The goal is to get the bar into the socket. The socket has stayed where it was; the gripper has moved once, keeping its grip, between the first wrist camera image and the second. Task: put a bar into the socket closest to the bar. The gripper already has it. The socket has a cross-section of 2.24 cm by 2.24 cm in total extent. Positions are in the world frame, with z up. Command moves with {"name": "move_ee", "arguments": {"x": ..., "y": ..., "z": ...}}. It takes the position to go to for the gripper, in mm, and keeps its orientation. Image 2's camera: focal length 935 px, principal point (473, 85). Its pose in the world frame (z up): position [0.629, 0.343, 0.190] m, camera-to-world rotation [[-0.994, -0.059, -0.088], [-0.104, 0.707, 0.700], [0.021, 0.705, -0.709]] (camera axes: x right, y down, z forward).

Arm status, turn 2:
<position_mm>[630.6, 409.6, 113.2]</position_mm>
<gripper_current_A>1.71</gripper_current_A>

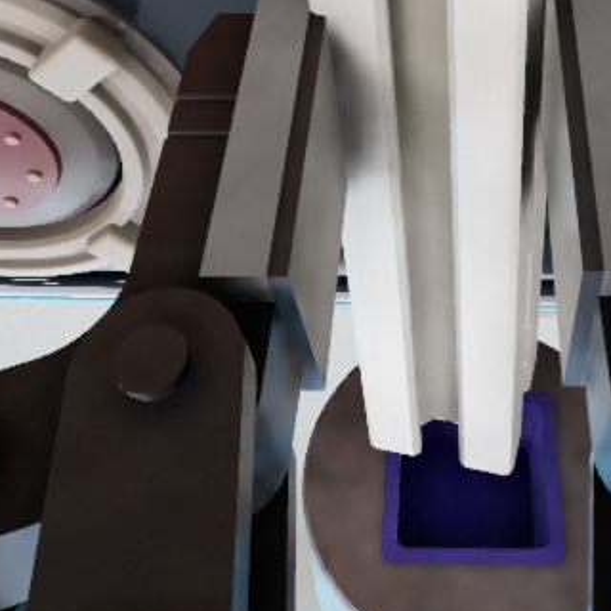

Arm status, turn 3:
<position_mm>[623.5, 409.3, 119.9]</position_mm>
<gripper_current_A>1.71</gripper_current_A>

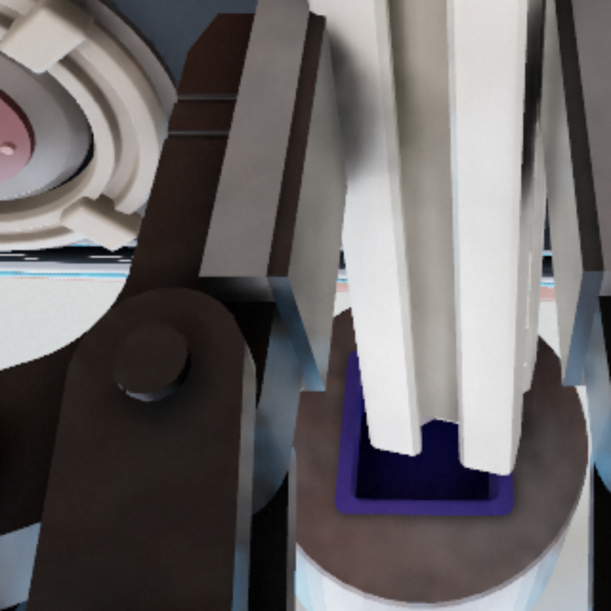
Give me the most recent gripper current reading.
1.71 A
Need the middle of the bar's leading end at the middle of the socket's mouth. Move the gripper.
{"name": "move_ee", "arguments": {"x": 627.3, "y": 419.6, "z": 120.1}}
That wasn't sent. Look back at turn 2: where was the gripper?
[630.6, 409.6, 113.2]
